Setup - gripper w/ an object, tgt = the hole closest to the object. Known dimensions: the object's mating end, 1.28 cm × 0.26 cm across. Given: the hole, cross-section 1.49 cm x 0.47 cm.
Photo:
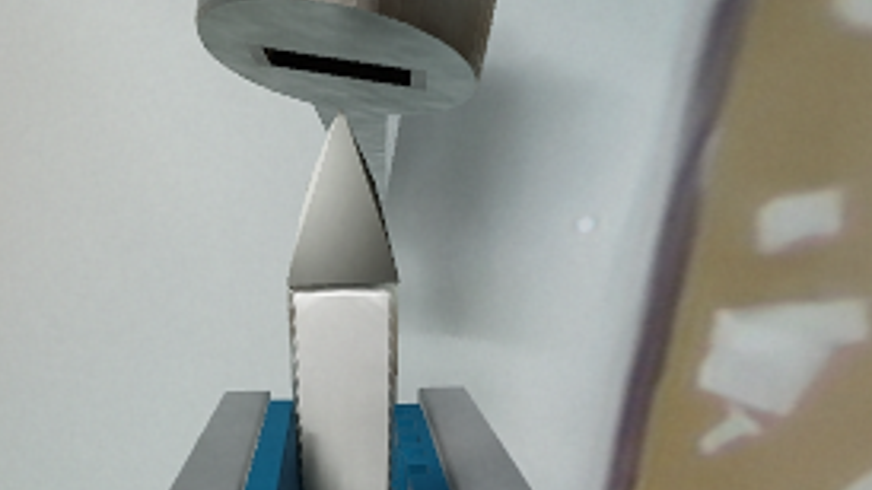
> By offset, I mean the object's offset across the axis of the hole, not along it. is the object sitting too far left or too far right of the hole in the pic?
too far right
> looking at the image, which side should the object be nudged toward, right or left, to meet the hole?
left
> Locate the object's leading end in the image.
(340, 105)
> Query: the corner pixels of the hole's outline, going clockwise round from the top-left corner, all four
(261, 47), (411, 69), (410, 87), (270, 65)
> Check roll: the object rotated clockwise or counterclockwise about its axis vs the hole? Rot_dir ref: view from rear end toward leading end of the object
Clockwise
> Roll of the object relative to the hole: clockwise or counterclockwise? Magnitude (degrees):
6° clockwise
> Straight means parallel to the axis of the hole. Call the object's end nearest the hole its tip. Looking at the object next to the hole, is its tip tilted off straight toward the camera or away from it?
Its tip is tilted off toward the camera.
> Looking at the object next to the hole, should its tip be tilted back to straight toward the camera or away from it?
Its tip should be tilted back away from the camera.
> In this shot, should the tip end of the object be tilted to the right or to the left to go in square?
It should be tilted to the right.
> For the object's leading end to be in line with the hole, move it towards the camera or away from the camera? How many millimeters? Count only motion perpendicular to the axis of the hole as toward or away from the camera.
0 mm
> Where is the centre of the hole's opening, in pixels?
(338, 67)
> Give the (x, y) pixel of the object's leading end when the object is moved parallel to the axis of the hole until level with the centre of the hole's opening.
(345, 68)
